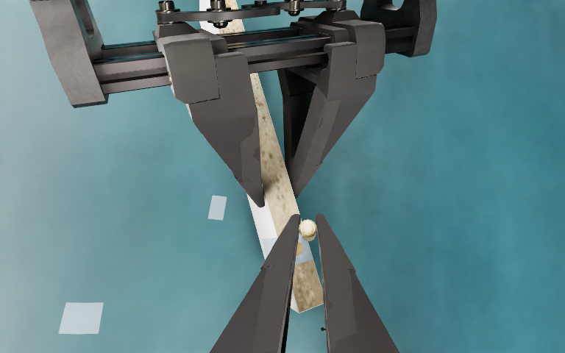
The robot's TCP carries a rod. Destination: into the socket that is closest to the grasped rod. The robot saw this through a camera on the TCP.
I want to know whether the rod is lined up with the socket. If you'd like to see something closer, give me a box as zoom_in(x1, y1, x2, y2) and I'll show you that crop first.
zoom_in(270, 190, 370, 290)
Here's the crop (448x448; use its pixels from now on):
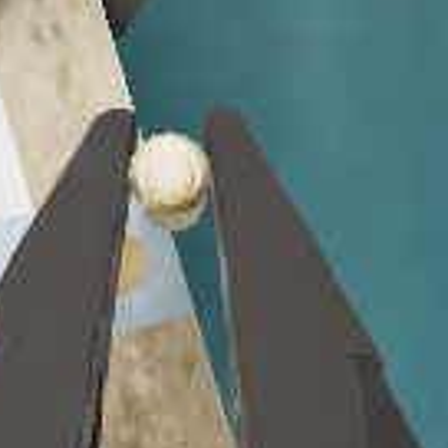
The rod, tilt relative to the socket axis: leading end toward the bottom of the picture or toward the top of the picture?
down
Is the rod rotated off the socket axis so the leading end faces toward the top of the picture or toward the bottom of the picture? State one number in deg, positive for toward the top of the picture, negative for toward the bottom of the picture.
-4.3
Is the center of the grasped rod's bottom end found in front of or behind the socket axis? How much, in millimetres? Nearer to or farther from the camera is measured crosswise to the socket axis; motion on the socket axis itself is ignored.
3.4 mm behind
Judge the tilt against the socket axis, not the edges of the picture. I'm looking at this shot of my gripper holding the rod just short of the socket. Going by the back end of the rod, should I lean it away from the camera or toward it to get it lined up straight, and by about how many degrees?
Away from the camera, 18.9°
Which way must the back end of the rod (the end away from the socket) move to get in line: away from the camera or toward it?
Away from the camera
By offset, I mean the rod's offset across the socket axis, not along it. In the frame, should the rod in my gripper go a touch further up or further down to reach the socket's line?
down
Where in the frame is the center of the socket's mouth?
(114,262)
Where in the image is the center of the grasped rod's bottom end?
(171,196)
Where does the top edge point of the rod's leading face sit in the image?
(166,161)
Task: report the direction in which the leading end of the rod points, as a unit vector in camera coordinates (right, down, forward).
[0.09, 0.27, 0.96]
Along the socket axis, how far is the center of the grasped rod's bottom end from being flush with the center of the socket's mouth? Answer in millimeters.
15.0 mm
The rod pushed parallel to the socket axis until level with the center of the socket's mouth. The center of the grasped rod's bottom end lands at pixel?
(132,204)
